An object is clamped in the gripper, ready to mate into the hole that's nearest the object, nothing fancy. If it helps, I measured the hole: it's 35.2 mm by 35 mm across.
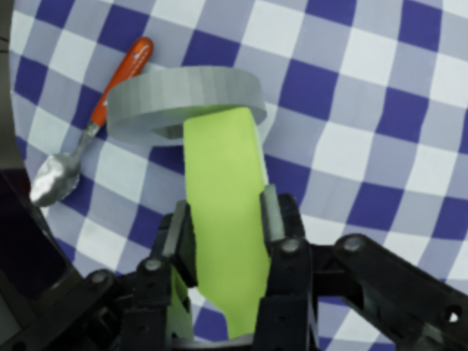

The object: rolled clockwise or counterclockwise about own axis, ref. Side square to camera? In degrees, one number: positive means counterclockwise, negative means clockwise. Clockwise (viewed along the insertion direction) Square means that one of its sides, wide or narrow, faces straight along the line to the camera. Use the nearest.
11
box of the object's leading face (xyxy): [181, 103, 258, 144]

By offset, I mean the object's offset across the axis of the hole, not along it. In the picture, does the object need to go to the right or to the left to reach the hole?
It needs to go to the left.

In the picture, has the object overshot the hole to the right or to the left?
It has overshot to the right.

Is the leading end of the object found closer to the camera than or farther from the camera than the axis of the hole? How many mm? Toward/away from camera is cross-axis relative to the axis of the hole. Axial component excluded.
Unclear from this view: somewhere between 26 mm closer and 10 mm closer. A closer look or another angle would help.

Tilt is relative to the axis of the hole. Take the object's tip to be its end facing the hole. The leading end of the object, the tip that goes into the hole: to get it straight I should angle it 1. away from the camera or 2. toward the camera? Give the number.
2

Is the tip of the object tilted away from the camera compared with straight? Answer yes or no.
yes
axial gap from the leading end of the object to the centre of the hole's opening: 4 mm

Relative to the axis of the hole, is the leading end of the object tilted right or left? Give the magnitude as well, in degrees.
right, 3°

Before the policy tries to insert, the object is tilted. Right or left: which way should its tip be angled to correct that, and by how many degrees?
Left, 3 degrees
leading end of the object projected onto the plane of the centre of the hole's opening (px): (221, 118)
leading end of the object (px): (222, 125)

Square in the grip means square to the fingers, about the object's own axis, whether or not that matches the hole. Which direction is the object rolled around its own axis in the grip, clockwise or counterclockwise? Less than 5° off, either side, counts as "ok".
ok
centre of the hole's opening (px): (188, 130)
